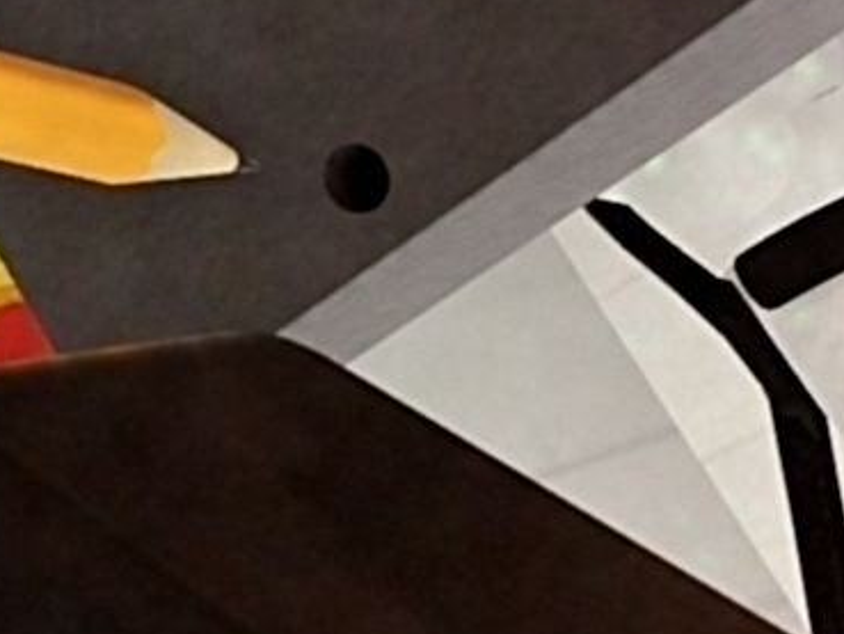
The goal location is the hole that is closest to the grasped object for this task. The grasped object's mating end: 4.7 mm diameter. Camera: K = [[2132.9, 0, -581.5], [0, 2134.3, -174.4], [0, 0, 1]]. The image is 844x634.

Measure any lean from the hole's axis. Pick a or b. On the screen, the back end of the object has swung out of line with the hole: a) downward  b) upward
b
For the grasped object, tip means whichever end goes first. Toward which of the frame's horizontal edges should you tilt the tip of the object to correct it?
Toward the top edge
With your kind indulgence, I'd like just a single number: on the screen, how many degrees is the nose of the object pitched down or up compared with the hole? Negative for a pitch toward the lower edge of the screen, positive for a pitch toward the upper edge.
-11°
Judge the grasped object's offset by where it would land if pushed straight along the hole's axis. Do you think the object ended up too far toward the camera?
Yes
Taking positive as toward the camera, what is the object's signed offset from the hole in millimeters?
+4.1 mm
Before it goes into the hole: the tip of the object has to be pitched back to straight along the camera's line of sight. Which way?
Away from the lens
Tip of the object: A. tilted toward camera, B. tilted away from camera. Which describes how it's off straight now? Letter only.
A
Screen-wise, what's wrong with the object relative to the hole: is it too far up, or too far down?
It's too far up on the screen.
